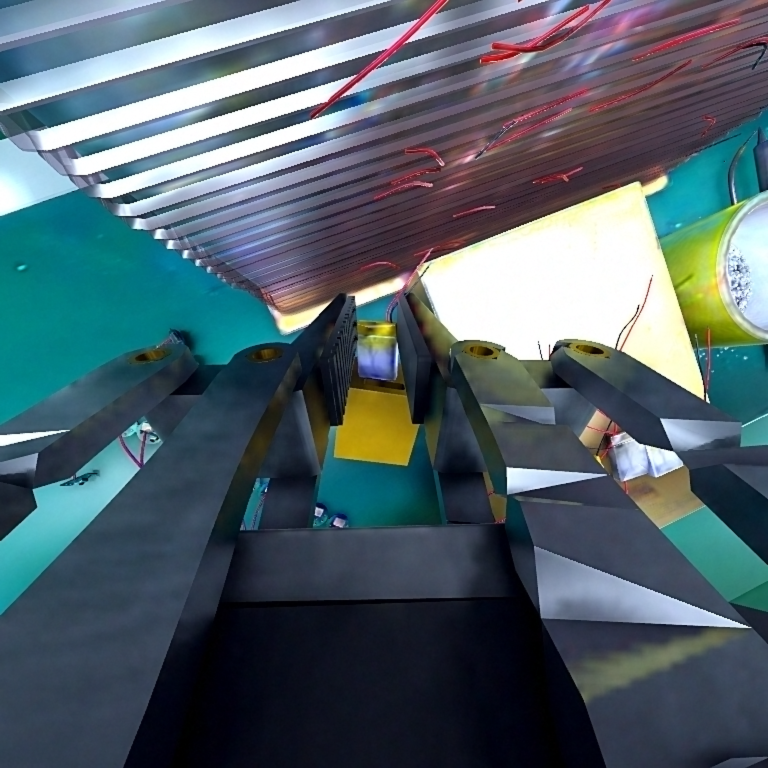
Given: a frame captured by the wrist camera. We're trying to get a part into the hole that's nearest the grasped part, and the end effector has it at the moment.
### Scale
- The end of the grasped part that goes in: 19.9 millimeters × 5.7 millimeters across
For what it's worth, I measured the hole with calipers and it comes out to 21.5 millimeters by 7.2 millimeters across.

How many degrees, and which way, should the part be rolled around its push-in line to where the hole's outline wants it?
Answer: 14° counterclockwise.

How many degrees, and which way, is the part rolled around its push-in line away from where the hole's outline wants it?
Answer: 14° clockwise.

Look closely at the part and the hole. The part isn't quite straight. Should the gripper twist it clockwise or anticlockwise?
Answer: anticlockwise

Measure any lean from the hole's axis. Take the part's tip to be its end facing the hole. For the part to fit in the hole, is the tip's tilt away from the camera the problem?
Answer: Yes

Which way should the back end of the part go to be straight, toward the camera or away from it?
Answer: Away from the camera, by 2°.

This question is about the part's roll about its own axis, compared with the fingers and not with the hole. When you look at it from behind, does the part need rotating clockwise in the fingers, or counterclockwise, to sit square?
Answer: counterclockwise

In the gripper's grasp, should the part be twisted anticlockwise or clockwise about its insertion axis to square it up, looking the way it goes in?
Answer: Anticlockwise

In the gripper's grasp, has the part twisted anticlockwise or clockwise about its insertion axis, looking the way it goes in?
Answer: Clockwise

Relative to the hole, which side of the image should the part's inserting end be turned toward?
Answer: Left

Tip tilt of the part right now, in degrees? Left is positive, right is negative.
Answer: -10°

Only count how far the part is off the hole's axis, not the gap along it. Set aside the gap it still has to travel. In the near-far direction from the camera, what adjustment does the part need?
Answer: Move it nearer the camera.

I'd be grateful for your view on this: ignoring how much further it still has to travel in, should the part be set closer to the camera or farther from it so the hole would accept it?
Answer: closer

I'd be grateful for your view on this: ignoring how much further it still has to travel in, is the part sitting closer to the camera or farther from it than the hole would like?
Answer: farther

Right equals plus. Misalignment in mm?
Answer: -4.0 mm

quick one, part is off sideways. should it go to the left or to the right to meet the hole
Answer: to the right

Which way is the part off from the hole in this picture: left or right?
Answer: left
